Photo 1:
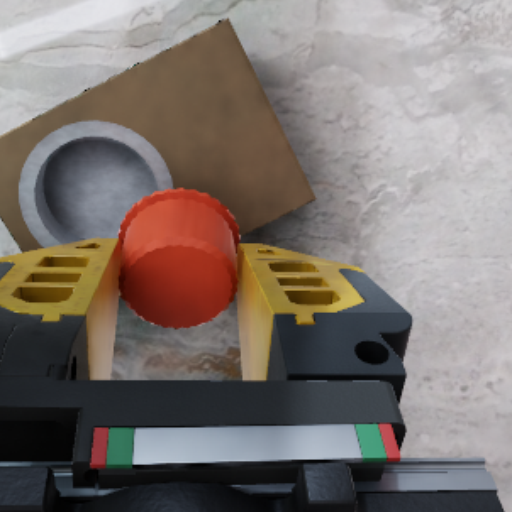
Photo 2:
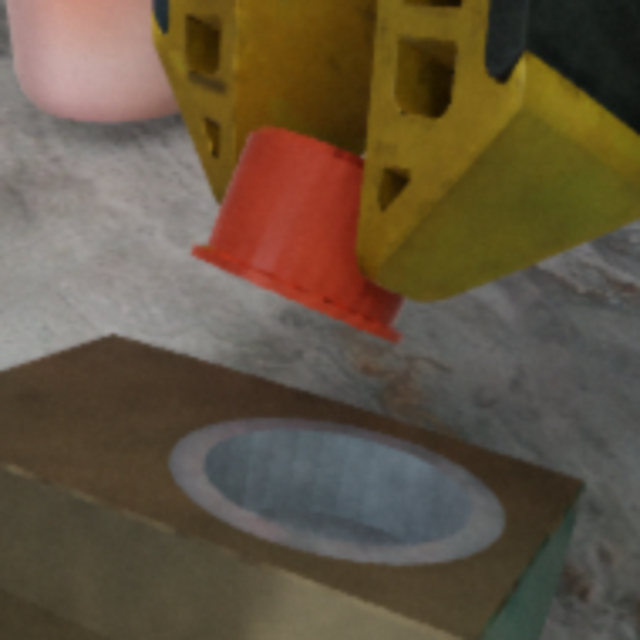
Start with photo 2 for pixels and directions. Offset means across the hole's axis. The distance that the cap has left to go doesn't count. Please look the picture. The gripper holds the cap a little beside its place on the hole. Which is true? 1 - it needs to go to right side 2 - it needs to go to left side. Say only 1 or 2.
1
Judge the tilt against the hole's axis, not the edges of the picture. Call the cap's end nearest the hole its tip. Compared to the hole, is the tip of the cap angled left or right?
Left.
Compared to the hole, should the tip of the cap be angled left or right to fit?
Right.
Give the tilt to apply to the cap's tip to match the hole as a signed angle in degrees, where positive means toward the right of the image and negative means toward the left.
+14°
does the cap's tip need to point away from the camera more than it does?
yes
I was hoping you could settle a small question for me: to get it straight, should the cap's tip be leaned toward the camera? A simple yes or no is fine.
No
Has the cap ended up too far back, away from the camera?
Yes
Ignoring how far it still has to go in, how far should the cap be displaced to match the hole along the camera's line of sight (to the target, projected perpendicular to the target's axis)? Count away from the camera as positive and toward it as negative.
-23.0 mm
